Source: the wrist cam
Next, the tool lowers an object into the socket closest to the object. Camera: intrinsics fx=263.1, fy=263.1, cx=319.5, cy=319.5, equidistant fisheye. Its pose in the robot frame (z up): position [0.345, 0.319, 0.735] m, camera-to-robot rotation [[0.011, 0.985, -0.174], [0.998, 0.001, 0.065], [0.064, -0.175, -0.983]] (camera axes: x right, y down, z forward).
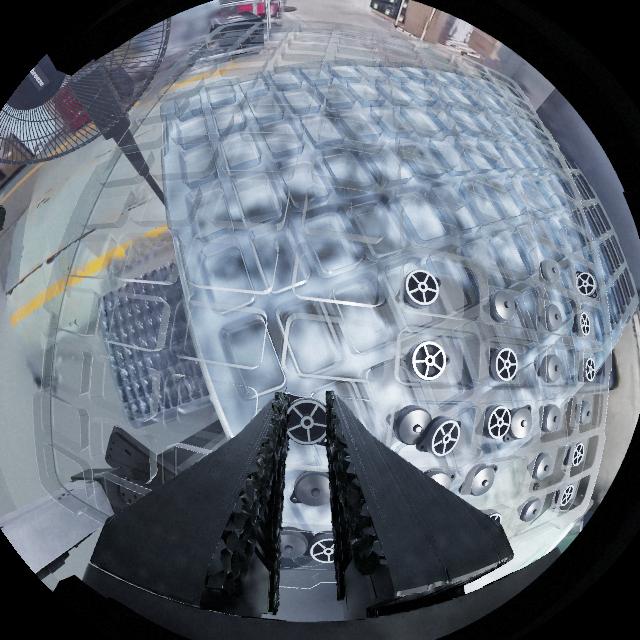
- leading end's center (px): (307, 419)
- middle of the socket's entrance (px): (325, 427)
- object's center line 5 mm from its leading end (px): (307, 421)
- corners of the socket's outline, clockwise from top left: (277, 390), (378, 399), (371, 459), (271, 452)
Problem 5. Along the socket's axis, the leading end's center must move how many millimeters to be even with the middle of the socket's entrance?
Unclear from nearly end-on: probably 0 to 8 mm. A side view would settle it.
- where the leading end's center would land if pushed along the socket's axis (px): (307, 419)
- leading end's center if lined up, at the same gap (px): (325, 428)
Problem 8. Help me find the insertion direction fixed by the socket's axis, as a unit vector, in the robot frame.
[0.00, 0.00, -1.00]
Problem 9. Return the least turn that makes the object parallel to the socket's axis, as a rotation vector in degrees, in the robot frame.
[-1, 2, 0]
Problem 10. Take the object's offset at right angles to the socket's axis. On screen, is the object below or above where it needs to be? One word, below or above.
above
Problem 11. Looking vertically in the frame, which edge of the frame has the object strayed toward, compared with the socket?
The top edge
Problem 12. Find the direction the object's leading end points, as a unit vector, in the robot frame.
[0.04, 0.01, -1.00]
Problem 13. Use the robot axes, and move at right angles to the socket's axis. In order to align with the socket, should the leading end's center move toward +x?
yes
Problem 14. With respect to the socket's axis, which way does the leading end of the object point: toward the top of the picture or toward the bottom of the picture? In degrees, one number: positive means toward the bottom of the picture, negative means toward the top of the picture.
2
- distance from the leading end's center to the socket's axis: 8.3 mm
